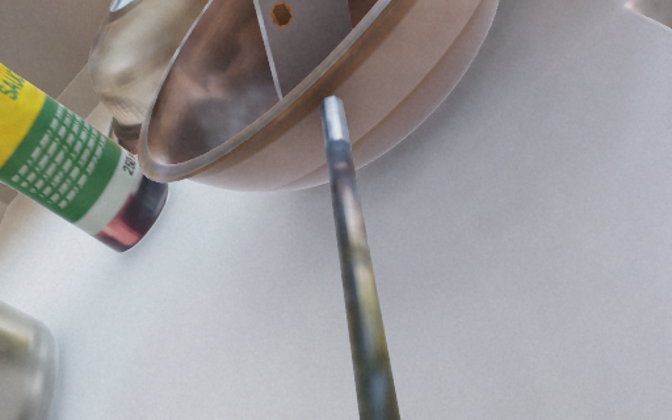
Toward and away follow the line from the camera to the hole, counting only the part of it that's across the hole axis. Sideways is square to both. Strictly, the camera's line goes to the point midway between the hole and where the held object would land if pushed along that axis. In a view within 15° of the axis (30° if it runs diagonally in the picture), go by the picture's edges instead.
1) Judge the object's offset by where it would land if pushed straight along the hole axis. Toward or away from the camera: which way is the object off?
Away from the camera

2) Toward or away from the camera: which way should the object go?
Toward the camera

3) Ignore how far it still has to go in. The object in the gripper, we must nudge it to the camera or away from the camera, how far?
To the camera, 4 mm.

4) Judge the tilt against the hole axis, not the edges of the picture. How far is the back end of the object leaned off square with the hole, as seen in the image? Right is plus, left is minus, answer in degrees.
-8.4°
